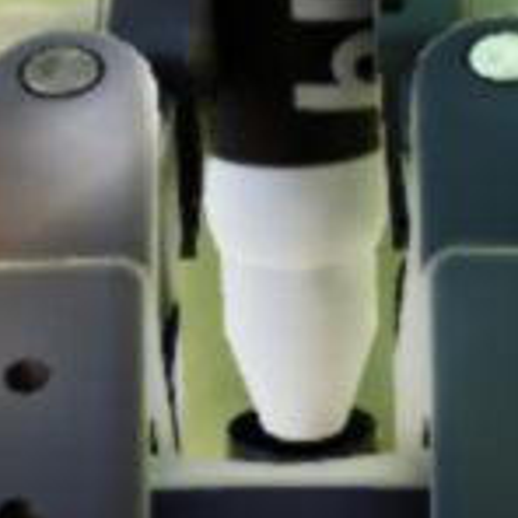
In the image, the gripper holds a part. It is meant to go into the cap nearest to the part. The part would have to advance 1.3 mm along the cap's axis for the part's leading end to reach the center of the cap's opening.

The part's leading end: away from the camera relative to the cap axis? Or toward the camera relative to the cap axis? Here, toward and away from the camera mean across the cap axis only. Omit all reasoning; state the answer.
toward
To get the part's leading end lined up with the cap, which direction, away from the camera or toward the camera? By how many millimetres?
away, 2 mm
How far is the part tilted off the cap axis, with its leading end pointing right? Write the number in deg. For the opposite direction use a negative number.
-1
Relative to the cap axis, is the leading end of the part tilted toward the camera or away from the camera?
away
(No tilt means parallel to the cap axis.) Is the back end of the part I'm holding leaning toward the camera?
Yes.
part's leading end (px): [304, 422]
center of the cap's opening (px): [301, 429]
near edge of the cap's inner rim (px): [302, 457]
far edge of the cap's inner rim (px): [300, 403]
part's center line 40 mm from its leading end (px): [289, 19]
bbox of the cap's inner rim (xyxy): [227, 403, 376, 457]
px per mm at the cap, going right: 10.2
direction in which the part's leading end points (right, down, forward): [0.06, 0.95, 0.30]
